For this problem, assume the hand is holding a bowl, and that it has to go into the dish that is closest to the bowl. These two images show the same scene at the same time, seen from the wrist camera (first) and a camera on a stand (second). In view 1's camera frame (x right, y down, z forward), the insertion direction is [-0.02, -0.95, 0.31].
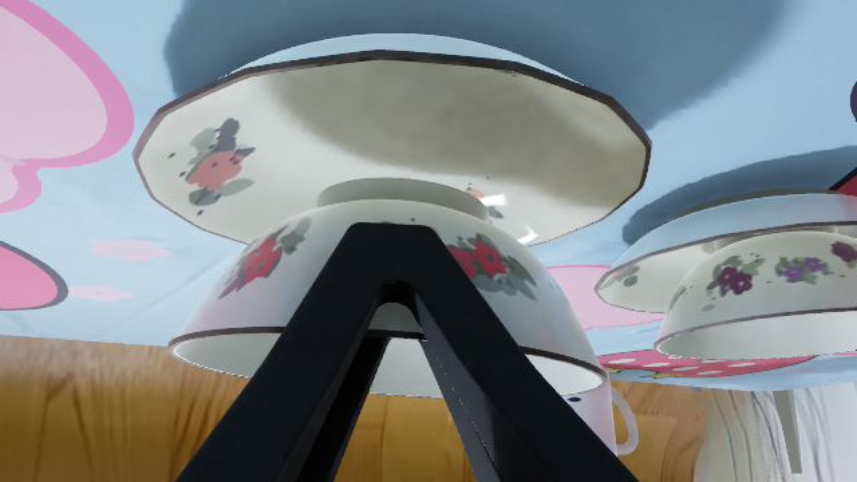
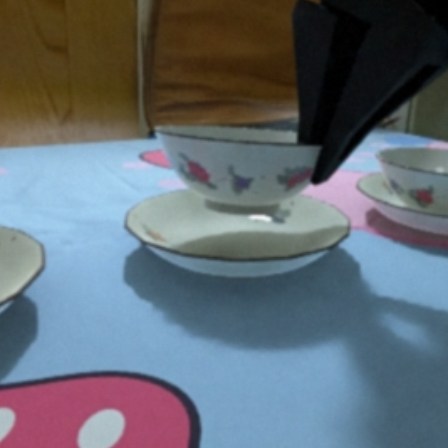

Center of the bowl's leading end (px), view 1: (402, 211)
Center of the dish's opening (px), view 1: (397, 193)
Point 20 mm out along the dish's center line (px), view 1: (398, 275)
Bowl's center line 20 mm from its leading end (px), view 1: (395, 296)
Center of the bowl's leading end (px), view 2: (242, 206)
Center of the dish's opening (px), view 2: (239, 214)
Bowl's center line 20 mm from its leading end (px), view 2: (244, 167)
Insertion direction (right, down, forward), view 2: [-0.04, 0.96, 0.29]
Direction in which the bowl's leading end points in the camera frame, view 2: [-0.07, 0.98, 0.21]
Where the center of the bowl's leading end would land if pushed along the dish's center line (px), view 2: (241, 216)
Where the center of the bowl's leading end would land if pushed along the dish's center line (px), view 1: (402, 190)

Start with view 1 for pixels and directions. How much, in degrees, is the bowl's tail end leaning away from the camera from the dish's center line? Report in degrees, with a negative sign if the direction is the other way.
0

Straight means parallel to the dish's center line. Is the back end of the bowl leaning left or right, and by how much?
Left, 5°

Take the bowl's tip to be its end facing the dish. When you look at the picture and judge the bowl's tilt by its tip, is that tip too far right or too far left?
The tip is too far right.

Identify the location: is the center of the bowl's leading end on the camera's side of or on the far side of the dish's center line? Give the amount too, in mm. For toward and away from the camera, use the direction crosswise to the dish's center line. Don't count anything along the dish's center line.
2.1 mm to the camera's side

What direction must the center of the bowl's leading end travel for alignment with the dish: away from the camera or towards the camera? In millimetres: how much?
2.1 mm away

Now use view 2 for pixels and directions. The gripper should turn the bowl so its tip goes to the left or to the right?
So the tip goes to the right.

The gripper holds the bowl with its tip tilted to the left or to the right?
The tip is tilted to the left.

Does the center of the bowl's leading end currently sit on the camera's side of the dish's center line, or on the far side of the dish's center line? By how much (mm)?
1.9 mm to the camera's side

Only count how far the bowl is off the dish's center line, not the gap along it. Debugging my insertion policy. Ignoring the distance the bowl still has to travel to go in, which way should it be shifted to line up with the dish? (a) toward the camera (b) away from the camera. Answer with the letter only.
b
